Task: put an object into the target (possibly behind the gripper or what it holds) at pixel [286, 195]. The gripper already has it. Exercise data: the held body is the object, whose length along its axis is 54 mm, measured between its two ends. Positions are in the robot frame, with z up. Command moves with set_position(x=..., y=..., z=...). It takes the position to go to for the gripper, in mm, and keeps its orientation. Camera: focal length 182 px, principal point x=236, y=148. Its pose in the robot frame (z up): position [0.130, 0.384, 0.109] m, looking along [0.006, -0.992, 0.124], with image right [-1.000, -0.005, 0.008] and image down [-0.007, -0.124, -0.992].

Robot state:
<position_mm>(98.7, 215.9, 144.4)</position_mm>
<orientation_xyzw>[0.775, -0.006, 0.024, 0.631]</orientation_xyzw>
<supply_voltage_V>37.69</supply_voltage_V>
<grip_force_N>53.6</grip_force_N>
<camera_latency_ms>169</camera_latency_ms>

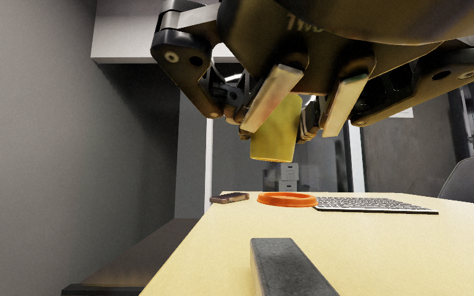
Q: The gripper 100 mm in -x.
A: set_position(x=-1.3, y=215.9, z=144.4)
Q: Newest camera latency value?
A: 169 ms
